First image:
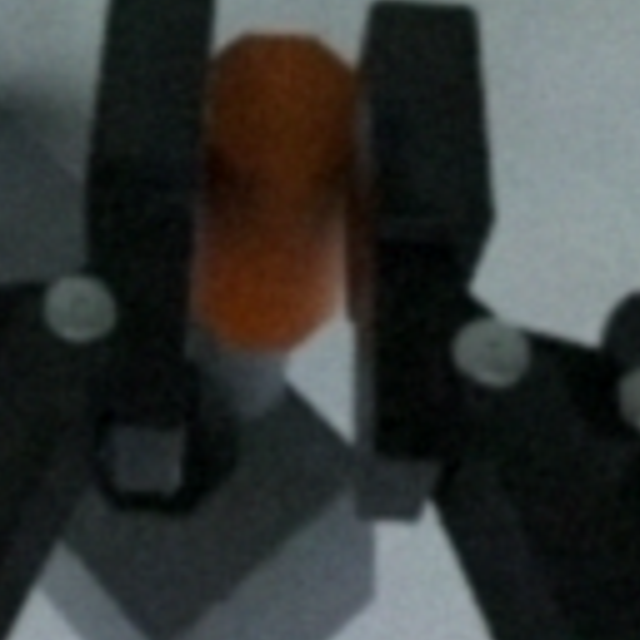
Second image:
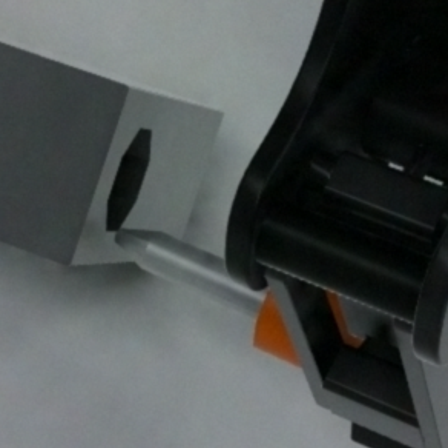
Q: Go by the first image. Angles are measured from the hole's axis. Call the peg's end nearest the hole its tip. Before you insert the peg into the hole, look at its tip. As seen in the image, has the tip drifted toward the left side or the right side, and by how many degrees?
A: The left side, 5 degrees

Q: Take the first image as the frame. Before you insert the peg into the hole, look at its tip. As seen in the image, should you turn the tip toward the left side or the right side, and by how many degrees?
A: The right side, 5 degrees

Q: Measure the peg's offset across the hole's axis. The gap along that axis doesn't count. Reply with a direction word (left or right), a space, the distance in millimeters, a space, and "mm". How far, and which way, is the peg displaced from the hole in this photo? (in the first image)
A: right 9.3 mm

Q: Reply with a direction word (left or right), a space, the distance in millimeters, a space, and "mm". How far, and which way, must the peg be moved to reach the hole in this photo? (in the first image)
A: left 9.3 mm
